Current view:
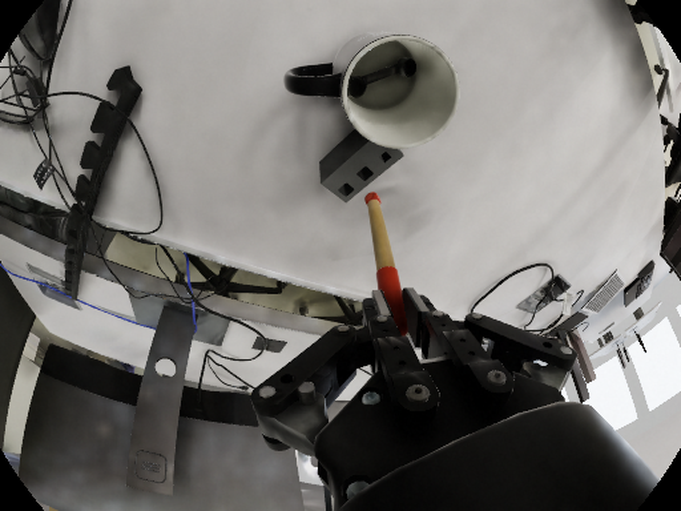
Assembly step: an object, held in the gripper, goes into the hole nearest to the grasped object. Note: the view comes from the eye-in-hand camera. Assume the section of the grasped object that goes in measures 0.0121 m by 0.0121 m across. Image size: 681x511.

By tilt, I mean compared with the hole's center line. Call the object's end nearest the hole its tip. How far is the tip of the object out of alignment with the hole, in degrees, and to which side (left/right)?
3 degrees, right
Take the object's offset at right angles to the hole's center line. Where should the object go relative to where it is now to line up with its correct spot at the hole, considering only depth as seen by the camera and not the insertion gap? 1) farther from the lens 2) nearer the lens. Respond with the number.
2
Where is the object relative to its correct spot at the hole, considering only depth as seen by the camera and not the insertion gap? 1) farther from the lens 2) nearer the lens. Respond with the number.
1
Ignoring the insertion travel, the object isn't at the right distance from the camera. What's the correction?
Bring it closer to the camera.
